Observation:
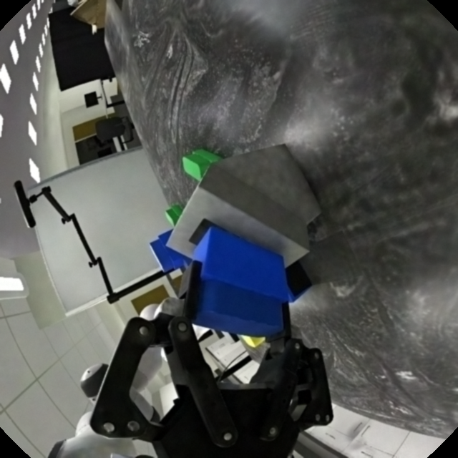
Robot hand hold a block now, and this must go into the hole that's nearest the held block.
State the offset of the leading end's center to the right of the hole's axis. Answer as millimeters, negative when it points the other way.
7.5
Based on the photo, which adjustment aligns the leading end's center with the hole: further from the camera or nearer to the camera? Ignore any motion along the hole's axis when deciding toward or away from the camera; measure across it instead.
further
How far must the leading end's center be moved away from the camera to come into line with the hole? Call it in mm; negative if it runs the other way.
4.1
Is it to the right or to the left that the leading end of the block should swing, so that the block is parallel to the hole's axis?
right
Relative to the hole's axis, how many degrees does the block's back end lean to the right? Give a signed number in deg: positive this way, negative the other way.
7
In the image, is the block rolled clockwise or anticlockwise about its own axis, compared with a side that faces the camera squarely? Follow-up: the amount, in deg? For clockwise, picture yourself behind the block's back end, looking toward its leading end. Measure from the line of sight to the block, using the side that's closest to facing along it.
31° clockwise
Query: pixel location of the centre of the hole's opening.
[230, 248]
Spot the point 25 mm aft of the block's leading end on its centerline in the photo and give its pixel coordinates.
[238, 281]
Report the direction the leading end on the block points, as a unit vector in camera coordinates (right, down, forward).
[0.05, -0.70, 0.71]
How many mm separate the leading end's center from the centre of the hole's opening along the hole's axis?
6.8 mm
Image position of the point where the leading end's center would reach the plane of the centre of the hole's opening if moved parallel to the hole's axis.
[240, 247]
